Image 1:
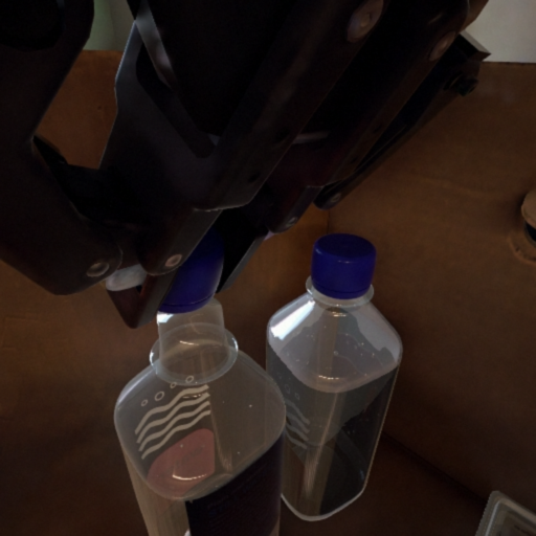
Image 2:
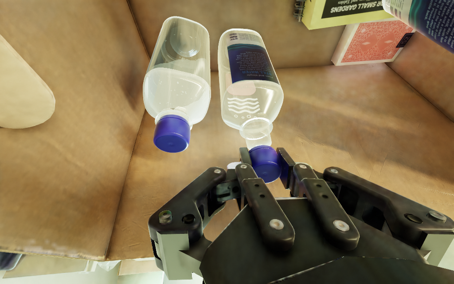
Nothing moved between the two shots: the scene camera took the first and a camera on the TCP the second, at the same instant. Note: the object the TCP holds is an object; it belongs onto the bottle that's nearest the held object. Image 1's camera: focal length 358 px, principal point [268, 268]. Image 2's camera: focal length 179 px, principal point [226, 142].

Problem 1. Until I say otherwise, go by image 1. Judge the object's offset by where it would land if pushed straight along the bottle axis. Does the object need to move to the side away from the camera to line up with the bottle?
No
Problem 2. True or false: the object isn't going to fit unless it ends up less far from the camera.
True
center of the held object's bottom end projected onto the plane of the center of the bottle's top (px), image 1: [177, 306]
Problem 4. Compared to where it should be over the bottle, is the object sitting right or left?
left
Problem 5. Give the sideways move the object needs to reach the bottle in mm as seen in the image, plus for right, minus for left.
+4 mm
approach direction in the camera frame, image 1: [-0.02, 0.86, 0.50]
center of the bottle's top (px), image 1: [190, 311]
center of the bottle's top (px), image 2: [259, 144]
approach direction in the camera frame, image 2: [-0.07, -0.80, 0.59]
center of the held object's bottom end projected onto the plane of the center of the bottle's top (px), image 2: [259, 148]
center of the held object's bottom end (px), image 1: [174, 286]
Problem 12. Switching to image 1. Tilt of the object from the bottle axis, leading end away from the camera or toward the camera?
away
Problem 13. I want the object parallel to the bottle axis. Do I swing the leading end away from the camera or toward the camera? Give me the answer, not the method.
toward
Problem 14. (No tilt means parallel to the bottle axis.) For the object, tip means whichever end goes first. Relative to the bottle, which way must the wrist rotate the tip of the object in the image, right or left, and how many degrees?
Right, 10.4 degrees
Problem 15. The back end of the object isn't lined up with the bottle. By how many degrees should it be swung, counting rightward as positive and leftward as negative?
-10.4°
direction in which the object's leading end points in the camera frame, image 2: [0.00, -0.64, 0.77]
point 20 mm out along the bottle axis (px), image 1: [184, 263]
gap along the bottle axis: 9 mm
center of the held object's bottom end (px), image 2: [261, 156]
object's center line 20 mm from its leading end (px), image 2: [264, 172]
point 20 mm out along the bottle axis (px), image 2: [263, 163]
